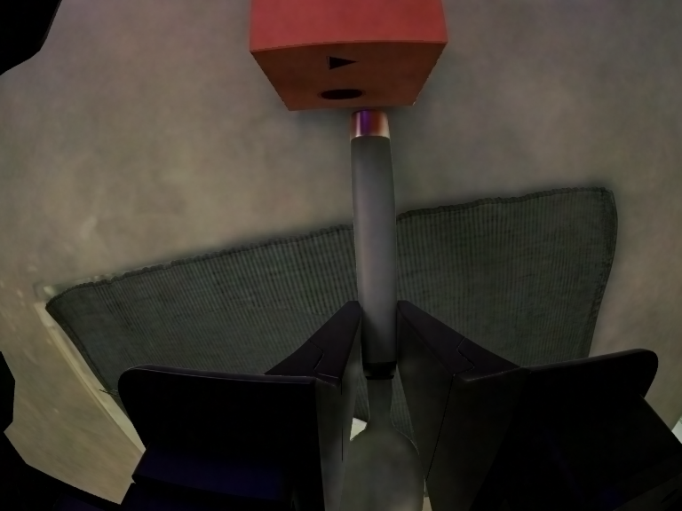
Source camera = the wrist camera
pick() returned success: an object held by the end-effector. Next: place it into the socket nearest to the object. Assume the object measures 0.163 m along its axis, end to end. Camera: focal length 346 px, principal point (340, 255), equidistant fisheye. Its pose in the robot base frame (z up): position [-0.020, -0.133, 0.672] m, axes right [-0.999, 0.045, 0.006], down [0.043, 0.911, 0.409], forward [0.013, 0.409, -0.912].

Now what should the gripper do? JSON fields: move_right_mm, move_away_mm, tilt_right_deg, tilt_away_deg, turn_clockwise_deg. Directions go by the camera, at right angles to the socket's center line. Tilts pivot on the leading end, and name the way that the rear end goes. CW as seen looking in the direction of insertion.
{"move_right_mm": -10.0, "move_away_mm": 0.4, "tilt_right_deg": 0, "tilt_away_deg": 19, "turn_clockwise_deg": 0}

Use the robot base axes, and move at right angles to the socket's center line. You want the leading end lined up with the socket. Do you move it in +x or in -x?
+x

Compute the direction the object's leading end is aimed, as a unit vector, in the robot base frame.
[-0.02, -0.81, -0.59]
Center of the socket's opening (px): (341, 94)
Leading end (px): (368, 115)
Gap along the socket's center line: 9 mm
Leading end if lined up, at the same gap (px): (342, 116)
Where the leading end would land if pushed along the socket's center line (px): (367, 92)
